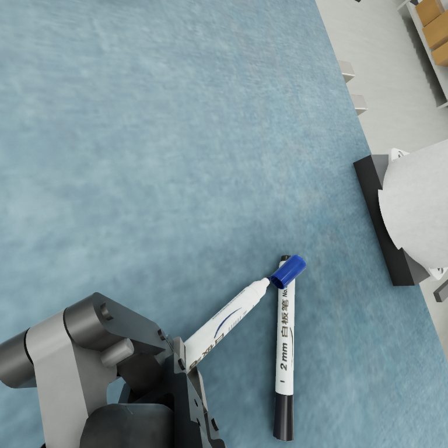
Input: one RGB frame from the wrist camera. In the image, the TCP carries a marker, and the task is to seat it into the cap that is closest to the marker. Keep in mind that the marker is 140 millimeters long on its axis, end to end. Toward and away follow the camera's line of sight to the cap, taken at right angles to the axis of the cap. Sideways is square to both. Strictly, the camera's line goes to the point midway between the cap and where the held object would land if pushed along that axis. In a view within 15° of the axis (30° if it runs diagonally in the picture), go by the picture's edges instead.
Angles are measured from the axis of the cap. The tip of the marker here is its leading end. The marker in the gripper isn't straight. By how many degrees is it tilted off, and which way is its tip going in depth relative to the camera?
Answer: 15.5°, tip away from the camera
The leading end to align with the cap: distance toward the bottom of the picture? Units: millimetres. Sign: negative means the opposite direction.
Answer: 7.0
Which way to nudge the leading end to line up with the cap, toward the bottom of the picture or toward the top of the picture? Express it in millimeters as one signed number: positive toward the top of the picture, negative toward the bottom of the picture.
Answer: -7.0
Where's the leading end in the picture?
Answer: [270, 277]
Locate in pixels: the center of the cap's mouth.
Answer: [277, 282]
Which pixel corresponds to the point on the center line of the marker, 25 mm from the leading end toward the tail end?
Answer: [253, 293]
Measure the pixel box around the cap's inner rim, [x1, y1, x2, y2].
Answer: [271, 276, 283, 288]
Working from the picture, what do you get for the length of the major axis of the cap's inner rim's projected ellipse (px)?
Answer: 16
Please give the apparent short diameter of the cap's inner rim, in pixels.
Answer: 7
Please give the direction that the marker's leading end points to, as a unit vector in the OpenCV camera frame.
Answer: [0.65, -0.38, 0.66]
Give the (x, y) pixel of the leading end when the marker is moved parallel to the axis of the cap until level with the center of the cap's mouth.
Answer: [272, 275]
